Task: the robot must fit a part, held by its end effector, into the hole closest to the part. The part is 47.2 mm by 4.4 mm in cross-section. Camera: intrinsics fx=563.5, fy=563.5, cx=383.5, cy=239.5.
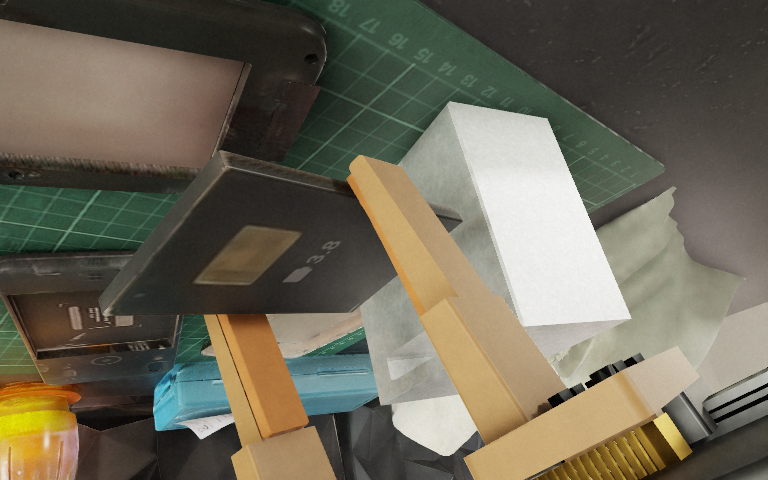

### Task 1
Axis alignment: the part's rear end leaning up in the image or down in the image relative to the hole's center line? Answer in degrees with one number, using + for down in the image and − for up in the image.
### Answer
-1

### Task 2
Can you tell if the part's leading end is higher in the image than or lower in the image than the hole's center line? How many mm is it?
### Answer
24.9 mm higher

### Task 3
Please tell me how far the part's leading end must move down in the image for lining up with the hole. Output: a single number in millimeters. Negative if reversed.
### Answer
24.9

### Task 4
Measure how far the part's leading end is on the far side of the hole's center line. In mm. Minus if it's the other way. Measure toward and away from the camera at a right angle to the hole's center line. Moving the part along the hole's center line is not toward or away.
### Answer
-16.3

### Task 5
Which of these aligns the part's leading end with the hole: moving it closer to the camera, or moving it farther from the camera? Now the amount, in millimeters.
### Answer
16.3 mm farther

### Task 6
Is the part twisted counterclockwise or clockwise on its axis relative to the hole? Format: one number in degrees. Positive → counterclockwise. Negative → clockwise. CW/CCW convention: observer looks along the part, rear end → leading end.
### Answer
9

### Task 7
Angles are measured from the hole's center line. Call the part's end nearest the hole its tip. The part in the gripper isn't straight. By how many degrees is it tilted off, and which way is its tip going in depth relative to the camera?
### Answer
22°, tip away from the camera

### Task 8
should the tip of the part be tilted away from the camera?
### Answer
no
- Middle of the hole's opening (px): [425, 346]
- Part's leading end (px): [401, 264]
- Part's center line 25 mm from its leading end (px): [343, 259]
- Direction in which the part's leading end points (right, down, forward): [0.62, 0.09, 0.78]
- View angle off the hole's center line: 57°
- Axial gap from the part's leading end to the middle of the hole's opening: 17.4 mm
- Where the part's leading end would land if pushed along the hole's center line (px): [450, 264]
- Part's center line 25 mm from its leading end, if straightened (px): [321, 264]
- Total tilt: 22°
